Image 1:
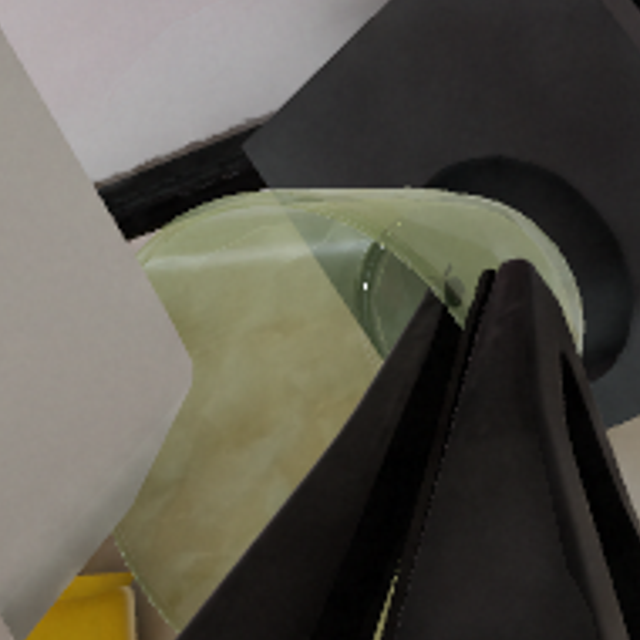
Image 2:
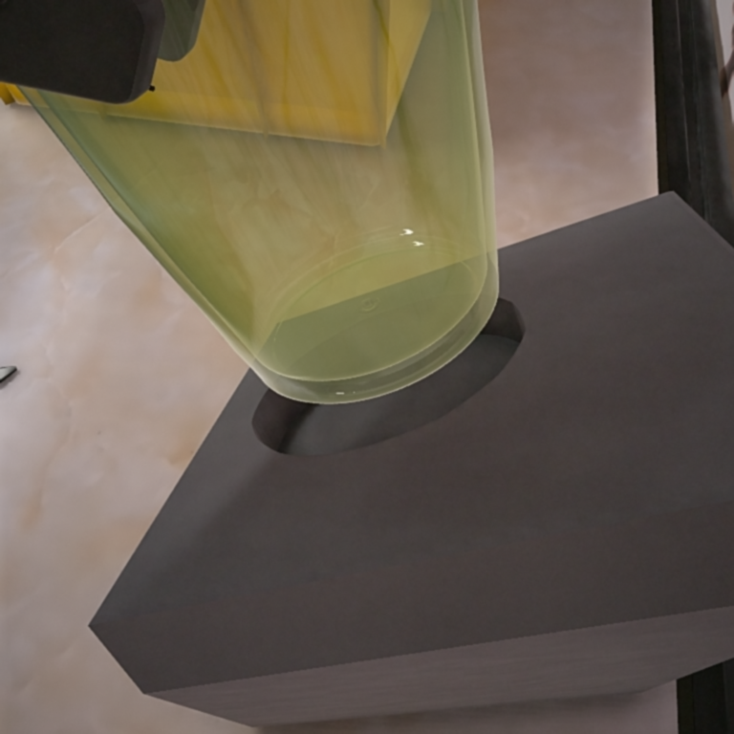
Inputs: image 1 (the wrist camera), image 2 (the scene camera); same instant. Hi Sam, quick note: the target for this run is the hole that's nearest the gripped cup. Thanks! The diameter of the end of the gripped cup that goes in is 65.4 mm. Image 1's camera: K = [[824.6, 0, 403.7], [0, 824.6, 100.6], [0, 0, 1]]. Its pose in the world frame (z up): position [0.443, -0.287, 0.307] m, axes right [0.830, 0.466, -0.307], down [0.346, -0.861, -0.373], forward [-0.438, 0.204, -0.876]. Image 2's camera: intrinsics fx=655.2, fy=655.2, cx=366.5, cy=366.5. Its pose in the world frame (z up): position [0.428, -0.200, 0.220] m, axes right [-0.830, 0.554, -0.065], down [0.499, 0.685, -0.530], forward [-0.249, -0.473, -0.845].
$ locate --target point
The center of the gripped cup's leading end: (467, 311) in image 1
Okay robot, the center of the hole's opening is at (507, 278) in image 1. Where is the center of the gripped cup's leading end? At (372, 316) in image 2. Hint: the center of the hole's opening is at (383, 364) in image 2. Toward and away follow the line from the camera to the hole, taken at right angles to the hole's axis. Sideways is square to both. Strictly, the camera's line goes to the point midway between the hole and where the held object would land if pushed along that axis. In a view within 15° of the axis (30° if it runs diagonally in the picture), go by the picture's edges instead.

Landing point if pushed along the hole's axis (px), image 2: (385, 344)
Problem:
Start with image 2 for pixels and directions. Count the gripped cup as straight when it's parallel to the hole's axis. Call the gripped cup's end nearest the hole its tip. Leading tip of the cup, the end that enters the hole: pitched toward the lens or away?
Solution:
Away
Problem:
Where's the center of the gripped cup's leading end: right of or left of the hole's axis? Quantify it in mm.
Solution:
2.3 mm right
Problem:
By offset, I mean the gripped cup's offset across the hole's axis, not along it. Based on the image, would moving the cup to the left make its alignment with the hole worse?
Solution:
No
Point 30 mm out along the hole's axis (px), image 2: (331, 247)
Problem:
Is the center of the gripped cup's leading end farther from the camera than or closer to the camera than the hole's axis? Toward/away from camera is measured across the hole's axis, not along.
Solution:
Farther
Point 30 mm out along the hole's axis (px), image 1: (453, 328)
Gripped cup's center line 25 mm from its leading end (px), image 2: (336, 228)
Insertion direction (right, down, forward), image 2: [0.38, 0.83, 0.40]
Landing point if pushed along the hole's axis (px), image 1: (480, 299)
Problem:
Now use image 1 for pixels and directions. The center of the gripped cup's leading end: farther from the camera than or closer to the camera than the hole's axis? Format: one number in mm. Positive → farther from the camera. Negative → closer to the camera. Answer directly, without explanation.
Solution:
11.1
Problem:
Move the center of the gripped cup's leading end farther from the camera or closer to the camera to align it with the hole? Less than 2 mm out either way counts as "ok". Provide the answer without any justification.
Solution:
Closer
